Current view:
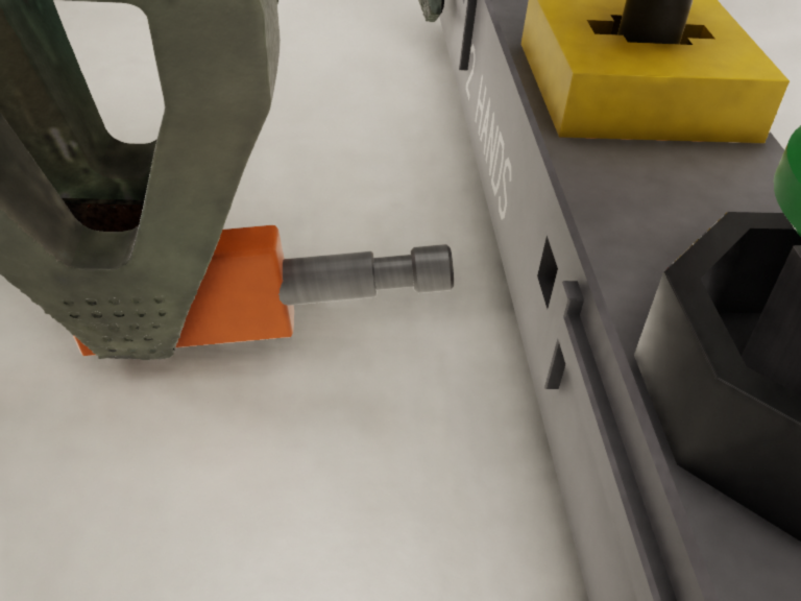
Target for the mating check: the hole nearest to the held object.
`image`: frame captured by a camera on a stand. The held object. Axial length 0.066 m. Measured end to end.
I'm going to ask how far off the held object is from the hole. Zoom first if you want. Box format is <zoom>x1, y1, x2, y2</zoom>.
<zoom>160, 40, 580, 460</zoom>
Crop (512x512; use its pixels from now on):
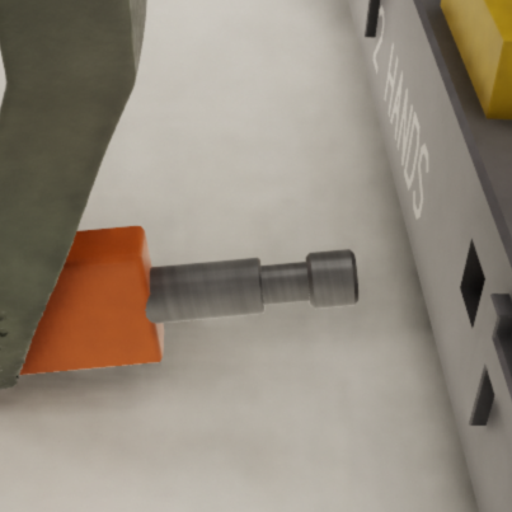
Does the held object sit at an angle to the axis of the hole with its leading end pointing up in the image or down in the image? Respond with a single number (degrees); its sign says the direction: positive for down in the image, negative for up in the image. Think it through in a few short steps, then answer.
Leading end at [355, 276]
30 mm back along its center line: [143, 296]
If it were straight, that would be at [140, 275]
The difference has a component of 21.1 px down in the image
At about 7.18 px/mm, that's 21.1 / 7.18 = 2.9 mm
Its rear end leans asin(2.9 / 30) = 6° that way, so its leading end points up in the image
Answer: -6
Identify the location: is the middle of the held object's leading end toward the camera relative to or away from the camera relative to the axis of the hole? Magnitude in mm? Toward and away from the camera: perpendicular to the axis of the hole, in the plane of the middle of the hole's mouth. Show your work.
Leading end at [355, 276], hole at [472, 283]
Gap along the axis ≈ 17.1 mm
Pushed straight in, it lands at [475, 277]
Its miss has a component of 2.6 px toward the camera
Scale that way ≈ 1.87 px/mm
Offset = 2.6 / 1.87 = 1.4 mm
Answer: 1.4 mm toward
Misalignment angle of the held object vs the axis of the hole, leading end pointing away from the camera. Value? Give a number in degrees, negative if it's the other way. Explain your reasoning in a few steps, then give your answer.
If it were straight, the held object would be seen about 81° from end-on
It's seen about 86° from end-on
Its rear end leans 86 - 81 = 5° away from the camera, so its leading end points toward the camera
Answer: -5
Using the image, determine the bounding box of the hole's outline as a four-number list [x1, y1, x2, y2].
[460, 237, 485, 329]
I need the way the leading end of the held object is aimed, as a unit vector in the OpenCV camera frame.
[1.00, -0.09, 0.00]
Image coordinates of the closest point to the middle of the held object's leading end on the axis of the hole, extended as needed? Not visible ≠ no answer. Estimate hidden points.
[354, 282]
